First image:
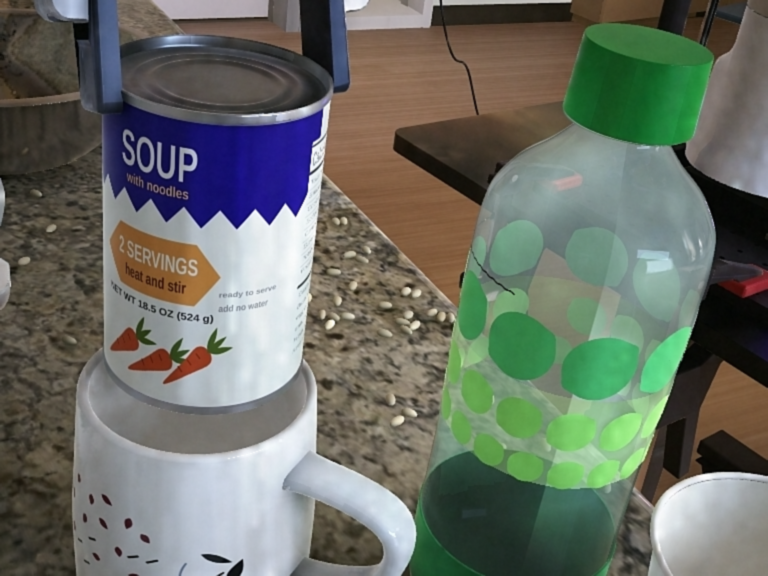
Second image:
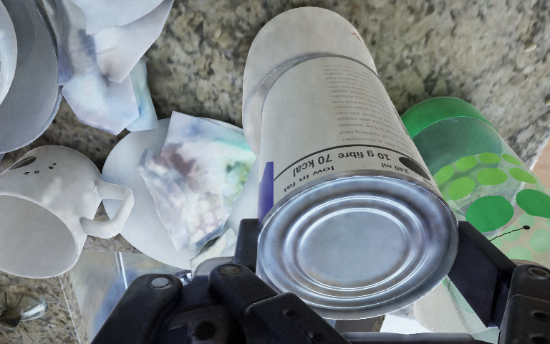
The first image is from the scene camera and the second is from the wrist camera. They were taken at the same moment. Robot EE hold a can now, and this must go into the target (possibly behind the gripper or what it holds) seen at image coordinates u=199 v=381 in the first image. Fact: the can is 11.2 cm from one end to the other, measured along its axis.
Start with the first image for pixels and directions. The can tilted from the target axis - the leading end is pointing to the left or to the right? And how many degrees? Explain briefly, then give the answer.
Leading end at x=204, y=353
50 mm back along its center line: x=210, y=239
If it were straight, that would be at x=208, y=238
The difference has a component of 2.4 px to the right
At about 2.85 px/mm, that's 2.4 / 2.85 = 0.8 mm
Its rear end leans asin(0.8 / 50) = 1° that way, so its leading end points to the left
Final answer: 1° left
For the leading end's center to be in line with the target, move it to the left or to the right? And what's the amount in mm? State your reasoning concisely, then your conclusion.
Leading end at x=204, y=353, target at x=199, y=381
Gap along the axis ≈ 6.3 mm
Pushed straight in, it lands at x=204, y=367
Its miss has a component of 4.2 px to the right
Scale that way ≈ 2.67 px/mm
Offset = 4.2 / 2.67 = 1.6 mm
Final answer: 1.6 mm left
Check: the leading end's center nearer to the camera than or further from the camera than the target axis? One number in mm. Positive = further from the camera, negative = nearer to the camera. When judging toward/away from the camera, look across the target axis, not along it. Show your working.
The first image: leading end at x=204, y=353, target at x=199, y=381
The second image: leading end at x=324, y=116, target at x=314, y=123
Let g be the gap along the axis, d the offset away from the first image's camera, and s the offset to the right in the first image
s ≈ 1.6 mm
In the first image it looks 10.6 mm out along the axis: 0.81 g + 0.59 d = 10.6
In the second image it looks -3.1 mm out along the axis: 0.47 g - 0.73 d + 0.5 s = -3.1
Solving: g = 6.3 mm, d = 9.4 mm
Final answer: 9.4
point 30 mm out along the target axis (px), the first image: x=201, y=314
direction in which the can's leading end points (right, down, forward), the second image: [0.00, -0.57, 0.82]
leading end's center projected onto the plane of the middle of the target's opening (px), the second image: x=323, y=111
